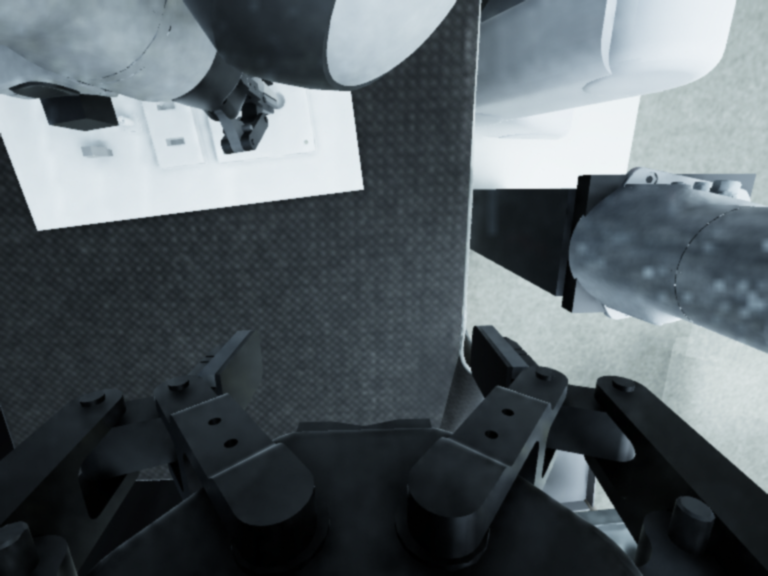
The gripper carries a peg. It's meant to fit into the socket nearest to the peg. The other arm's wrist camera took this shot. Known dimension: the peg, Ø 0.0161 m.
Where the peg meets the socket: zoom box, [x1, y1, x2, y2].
[230, 50, 330, 150]
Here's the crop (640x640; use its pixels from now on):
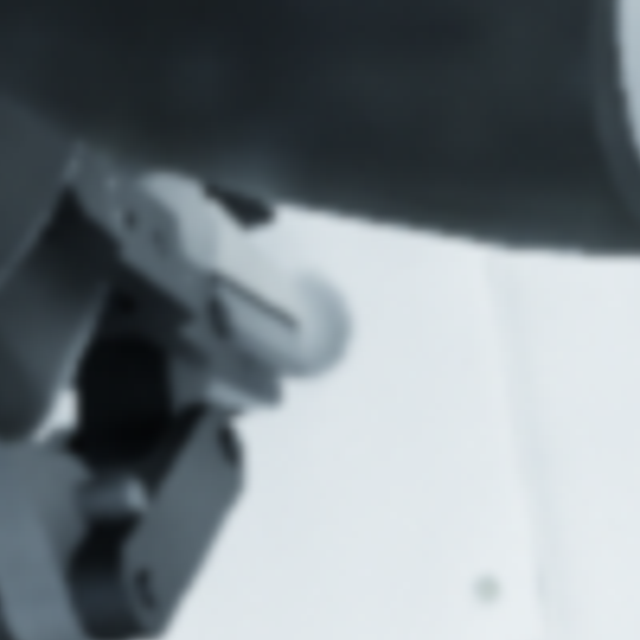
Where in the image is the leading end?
(258, 316)
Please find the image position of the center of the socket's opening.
(298, 321)
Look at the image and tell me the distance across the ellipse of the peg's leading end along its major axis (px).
108 px
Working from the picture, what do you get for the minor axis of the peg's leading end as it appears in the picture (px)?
95 px
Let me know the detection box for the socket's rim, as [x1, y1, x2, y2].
[247, 266, 349, 378]
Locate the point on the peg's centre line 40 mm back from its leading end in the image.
(186, 248)
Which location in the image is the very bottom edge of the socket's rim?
(302, 378)
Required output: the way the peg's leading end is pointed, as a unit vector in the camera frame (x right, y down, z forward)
[-0.04, -0.25, 0.97]
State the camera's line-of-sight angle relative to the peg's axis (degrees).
19 deg
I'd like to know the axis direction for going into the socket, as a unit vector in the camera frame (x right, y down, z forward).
[-0.05, -0.26, 0.96]
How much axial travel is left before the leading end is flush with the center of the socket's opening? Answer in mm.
Hard to tell at this size: probably 0 to 9 mm. A closer look would help.
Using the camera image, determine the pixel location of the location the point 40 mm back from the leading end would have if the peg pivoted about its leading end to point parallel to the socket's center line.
(190, 251)
